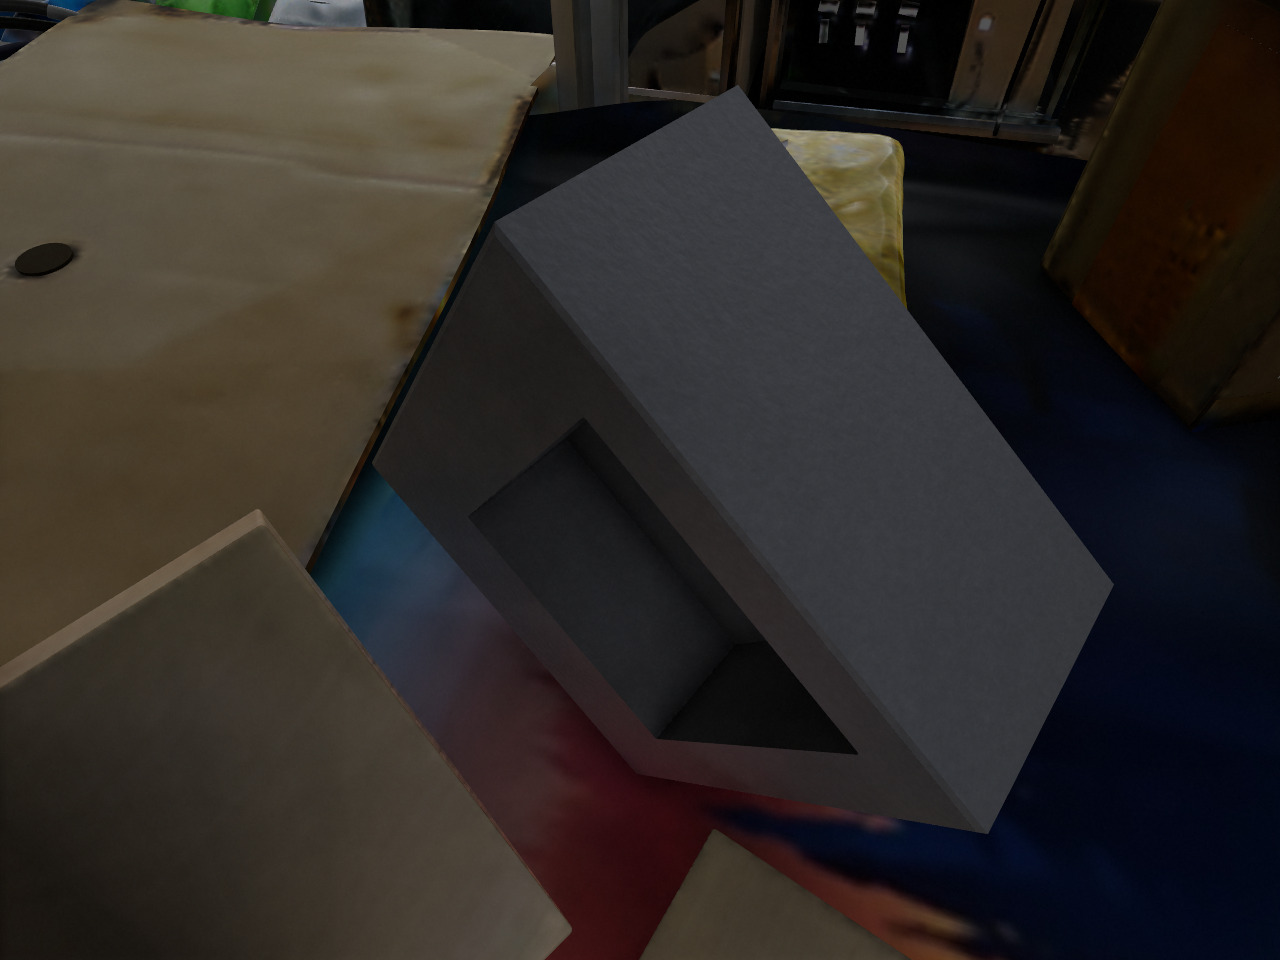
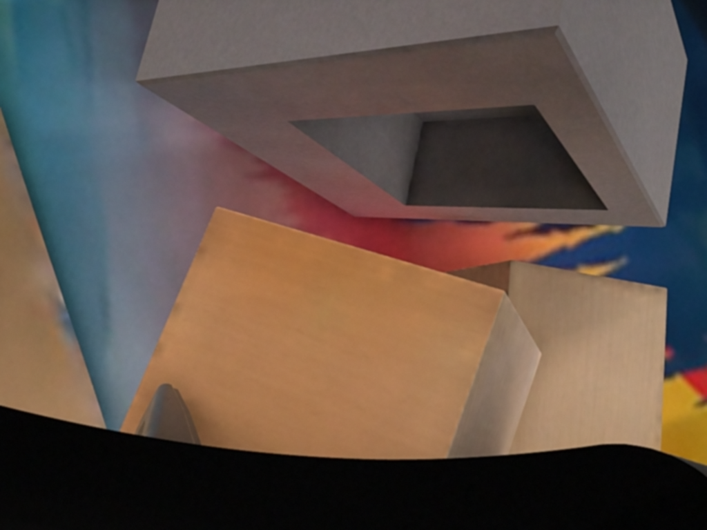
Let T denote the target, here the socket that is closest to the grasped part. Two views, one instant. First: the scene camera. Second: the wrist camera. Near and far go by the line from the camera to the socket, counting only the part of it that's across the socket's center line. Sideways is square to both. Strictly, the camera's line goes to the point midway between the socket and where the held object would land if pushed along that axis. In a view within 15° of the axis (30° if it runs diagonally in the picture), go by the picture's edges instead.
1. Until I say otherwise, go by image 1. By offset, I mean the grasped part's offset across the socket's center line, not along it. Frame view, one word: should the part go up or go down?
down

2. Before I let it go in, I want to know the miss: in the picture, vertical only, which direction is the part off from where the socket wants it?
Up

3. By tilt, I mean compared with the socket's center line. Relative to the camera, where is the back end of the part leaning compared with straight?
Away from the camera

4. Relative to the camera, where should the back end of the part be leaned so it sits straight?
Toward the camera

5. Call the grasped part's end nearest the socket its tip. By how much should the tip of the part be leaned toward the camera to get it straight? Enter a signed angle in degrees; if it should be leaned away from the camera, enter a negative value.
-7°

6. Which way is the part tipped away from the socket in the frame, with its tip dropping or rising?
dropping

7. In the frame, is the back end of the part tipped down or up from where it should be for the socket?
up
